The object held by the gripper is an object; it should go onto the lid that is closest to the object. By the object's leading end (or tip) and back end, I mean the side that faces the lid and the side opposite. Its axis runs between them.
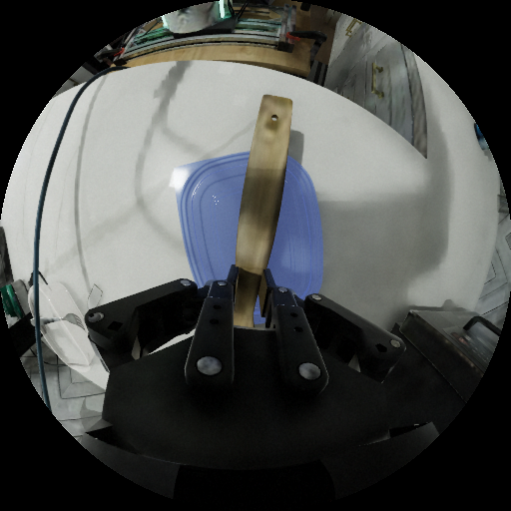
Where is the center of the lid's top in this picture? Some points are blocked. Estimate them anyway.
[255, 245]
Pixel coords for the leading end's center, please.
[244, 270]
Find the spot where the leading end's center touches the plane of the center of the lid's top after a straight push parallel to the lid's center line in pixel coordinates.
[244, 263]
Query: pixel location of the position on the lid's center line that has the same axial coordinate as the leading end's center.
[256, 250]
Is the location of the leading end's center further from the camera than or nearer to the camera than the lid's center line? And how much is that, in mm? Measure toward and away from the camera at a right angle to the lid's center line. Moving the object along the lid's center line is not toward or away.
further, 15.1 mm
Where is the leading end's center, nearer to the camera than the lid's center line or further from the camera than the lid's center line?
further
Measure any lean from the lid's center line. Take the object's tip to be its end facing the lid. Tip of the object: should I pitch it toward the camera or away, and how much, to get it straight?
Away, 5°
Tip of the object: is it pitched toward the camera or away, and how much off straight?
Toward, 5°
